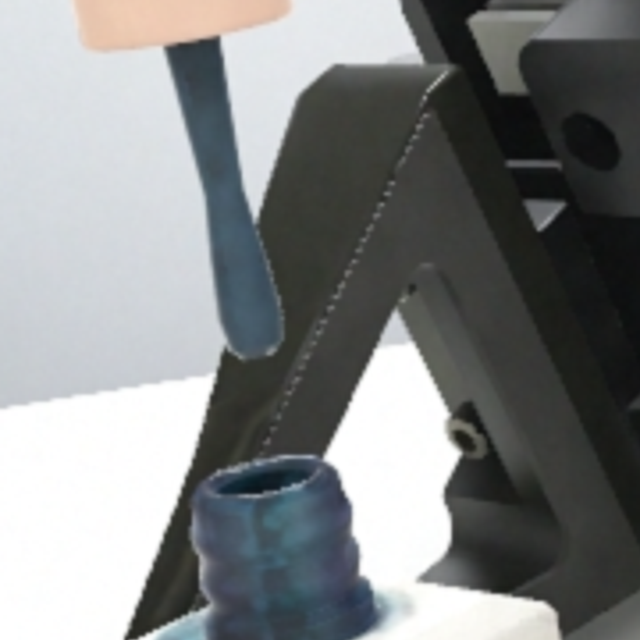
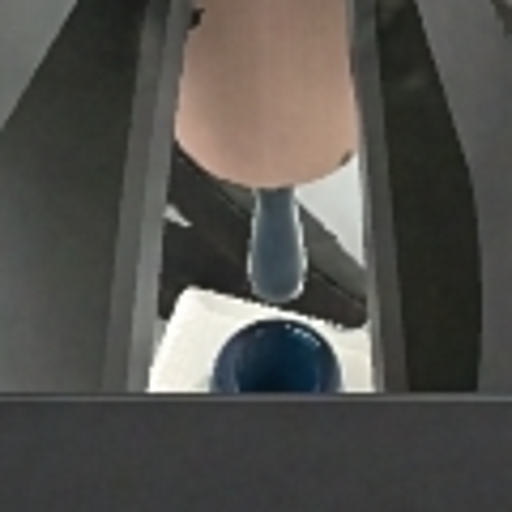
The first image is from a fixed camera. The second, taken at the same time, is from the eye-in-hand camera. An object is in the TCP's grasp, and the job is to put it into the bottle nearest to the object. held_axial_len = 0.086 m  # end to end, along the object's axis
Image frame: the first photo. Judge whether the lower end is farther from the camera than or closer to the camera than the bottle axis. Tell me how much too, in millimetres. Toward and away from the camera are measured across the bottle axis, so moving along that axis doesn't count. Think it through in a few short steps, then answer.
The first photo: lower end at [258, 355], bottle at [263, 477]
The second photo: lower end at [277, 288], bottle at [277, 368]
Let g be the gap along the axis, d the offset away from the first photo's camera, and s the offset to the right in the first photo
s ≈ 1.4 mm
In the first photo it looks 9.1 mm out along the axis: 0.96 g + 0.28 d = 9.1
In the second photo it looks 0.2 mm across the axis (right is positive): -0.84 d - 0.54 s = 0.2
Solving: g = 9.8 mm, d = -1.1 mm
So: Closer, 1.1 mm

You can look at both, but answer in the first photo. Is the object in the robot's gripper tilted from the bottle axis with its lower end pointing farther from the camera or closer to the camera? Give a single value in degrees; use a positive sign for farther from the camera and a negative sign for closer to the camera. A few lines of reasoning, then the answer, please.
If it were straight, the object would be seen about 76° from end-on
It's seen about 77° from end-on
Its upper end leans 77 - 76 = 1° farther from the camera, so its lower end points closer to the camera
So: -1
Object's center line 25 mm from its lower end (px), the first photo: [189, 29]
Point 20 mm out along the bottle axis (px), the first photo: [214, 225]
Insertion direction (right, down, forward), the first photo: [0.13, 0.96, 0.26]
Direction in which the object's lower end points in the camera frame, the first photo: [0.15, 0.96, 0.25]
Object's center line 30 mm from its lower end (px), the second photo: [272, 61]
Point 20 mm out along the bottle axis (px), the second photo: [274, 234]
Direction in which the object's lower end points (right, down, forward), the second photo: [0.01, 0.71, 0.70]
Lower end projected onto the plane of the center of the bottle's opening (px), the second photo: [278, 350]
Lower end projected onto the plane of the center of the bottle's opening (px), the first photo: [282, 478]
